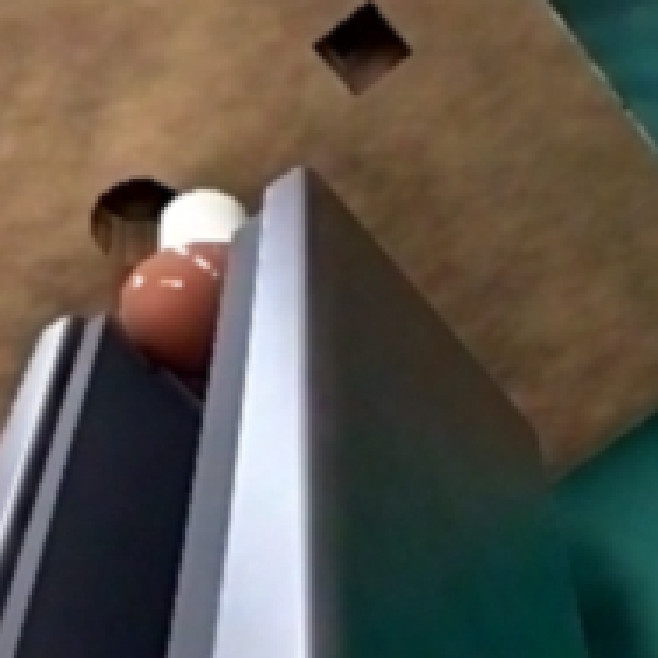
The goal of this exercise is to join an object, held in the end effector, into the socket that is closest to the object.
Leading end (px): (204, 224)
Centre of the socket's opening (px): (140, 223)
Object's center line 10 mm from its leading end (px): (208, 315)
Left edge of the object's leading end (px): (159, 226)
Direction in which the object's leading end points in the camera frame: [-0.05, -0.60, 0.80]
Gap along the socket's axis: 0.9 mm
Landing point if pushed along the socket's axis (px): (203, 218)
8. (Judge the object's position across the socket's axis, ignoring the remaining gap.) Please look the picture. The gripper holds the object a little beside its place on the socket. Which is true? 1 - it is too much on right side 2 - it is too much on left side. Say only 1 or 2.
1
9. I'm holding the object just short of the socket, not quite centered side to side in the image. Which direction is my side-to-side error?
Rightward.
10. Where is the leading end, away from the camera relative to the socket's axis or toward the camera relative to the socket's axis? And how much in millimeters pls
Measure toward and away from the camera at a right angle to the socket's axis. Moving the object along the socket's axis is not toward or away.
Toward, 0.1 mm
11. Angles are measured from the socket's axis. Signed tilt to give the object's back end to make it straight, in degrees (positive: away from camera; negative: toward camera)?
-11°
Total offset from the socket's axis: 4.9 mm
